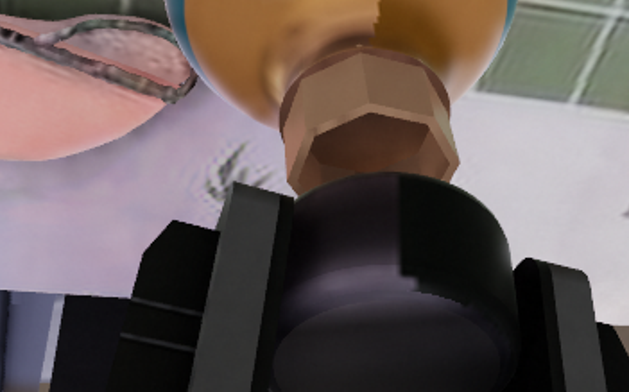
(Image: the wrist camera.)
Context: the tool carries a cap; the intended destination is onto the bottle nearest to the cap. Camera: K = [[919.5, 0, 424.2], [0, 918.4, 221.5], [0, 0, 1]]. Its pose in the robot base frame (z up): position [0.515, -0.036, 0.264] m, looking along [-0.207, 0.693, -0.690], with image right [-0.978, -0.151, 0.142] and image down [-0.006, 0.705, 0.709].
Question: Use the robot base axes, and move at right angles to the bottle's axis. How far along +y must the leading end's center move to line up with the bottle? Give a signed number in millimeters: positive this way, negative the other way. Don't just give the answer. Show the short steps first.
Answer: Move right ≈ -0.2 mm, along [-0.97, -0.22, 0.00]
Move farther from the camera ≈ 5.1 mm, along [-0.22, 0.97, 0.00]
y: -0.2 × -0.22 + 5.1 × 0.97 = 5.0 mm
So: +5.0
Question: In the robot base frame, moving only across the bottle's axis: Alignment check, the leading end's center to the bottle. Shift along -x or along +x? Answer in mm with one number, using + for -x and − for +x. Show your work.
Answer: Move right ≈ -0.2 mm, along [-0.97, -0.22, 0.00]
Move farther from the camera ≈ 5.1 mm, along [-0.22, 0.97, 0.00]
x: -0.2 × -0.97 + 5.1 × -0.22 = -0.9 mm
So: +0.9
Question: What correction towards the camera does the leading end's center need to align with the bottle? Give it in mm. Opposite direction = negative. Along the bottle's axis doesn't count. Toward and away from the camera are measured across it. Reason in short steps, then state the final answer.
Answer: Leading end at (387, 251), bottle at (373, 172)
Gap along the axis ≈ 20.0 mm
Pushed straight on, it lands at (370, 145)
Its miss has a component of 27.3 px closer to the camera
Scale that way ≈ 5.32 px/mm
Offset = 27.3 / 5.32 = 5.1 mm
So: -5.1
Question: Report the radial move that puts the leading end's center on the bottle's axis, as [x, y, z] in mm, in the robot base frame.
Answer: [-1.0, 5.0, 0.0]
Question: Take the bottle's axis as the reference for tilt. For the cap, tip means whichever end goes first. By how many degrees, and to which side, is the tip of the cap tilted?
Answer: 6° to the right
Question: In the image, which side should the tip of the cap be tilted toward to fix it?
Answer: Left
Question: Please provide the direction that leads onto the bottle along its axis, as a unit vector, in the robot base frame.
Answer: [0.00, 0.00, -1.00]
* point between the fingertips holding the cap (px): (386, 314)
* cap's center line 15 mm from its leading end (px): (387, 351)
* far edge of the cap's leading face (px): (398, 324)
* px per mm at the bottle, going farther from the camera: 5.2
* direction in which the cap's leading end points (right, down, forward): [-0.03, -0.72, 0.69]
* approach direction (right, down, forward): [-0.14, -0.71, 0.69]
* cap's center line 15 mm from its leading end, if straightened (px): (402, 349)
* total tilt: 6°
